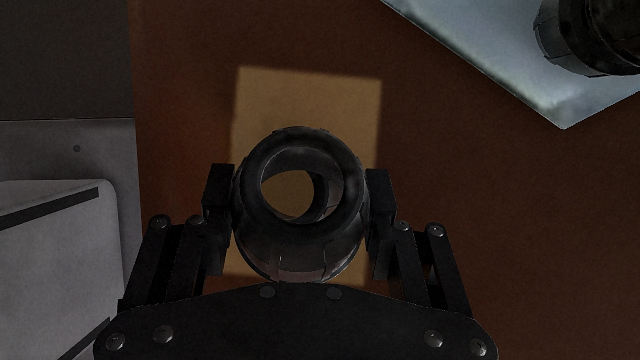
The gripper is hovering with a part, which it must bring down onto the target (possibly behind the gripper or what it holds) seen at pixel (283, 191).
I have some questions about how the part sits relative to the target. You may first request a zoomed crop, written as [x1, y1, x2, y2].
[170, 70, 460, 360]
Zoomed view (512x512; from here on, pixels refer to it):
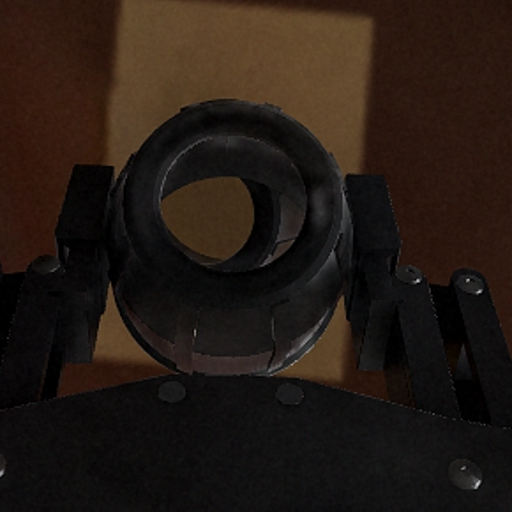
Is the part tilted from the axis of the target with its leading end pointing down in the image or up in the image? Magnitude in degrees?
down, 26.9 degrees
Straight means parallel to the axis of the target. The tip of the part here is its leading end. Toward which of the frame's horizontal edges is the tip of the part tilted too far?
Toward the bottom edge
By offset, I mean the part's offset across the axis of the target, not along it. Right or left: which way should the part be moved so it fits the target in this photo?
left
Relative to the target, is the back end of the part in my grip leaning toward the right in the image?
Yes
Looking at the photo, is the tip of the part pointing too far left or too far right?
It's pointing too far left.
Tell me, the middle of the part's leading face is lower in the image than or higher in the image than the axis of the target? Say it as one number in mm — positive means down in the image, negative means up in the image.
9
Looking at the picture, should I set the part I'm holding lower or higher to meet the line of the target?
higher
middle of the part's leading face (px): (227, 268)
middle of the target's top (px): (200, 214)
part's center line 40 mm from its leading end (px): (232, 209)
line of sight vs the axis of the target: 13.0 degrees
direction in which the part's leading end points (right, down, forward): [-0.06, 0.32, 0.95]
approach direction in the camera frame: [0.08, -0.14, 0.99]
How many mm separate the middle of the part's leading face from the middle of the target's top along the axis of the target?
Unclear from nearly end-on: probably 2 to 22 mm. A side view would settle it.
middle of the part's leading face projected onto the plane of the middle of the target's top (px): (234, 255)
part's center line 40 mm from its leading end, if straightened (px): (195, 325)
